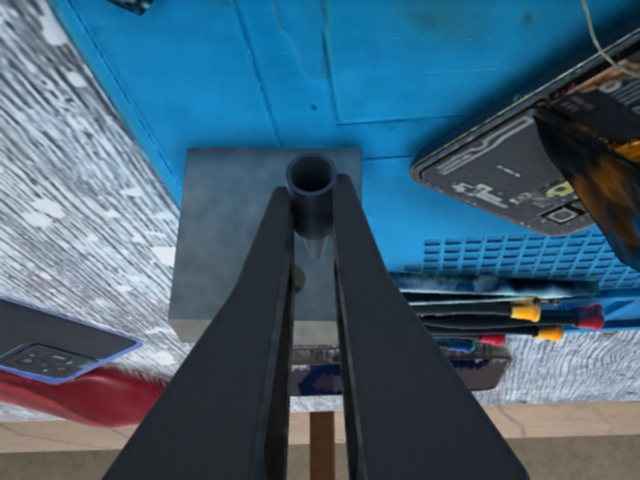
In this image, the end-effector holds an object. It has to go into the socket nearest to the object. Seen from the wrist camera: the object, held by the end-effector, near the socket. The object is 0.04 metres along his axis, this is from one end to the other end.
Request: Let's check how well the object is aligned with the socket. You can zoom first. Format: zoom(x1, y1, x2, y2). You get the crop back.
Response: zoom(260, 190, 450, 380)
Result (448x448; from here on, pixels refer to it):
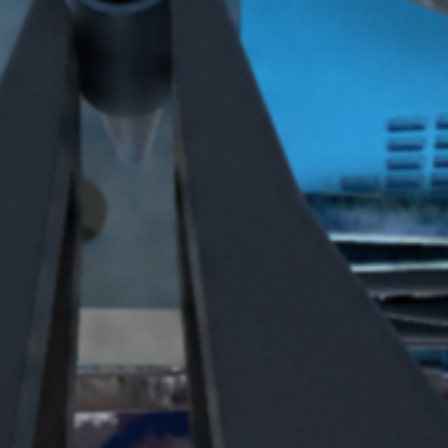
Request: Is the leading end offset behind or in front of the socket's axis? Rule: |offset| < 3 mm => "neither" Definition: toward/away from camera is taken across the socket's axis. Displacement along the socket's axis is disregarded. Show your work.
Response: Leading end at x=133, y=154, socket at x=66, y=210
Gap along the axis ≈ 24.2 mm
Pushed straight in, it lands at x=138, y=238
Its miss has a component of 36.2 px toward the viewer
Scale that way ≈ 7.87 px/mm
Offset = 36.2 / 7.87 = 4.6 mm
Final answer: In front
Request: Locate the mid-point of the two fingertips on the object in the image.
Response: x=123, y=17
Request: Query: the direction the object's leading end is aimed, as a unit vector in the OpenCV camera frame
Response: [0.01, 0.43, 0.90]
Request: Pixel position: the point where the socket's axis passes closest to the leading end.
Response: x=52, y=123
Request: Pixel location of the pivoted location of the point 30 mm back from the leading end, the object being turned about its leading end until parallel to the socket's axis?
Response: x=125, y=16
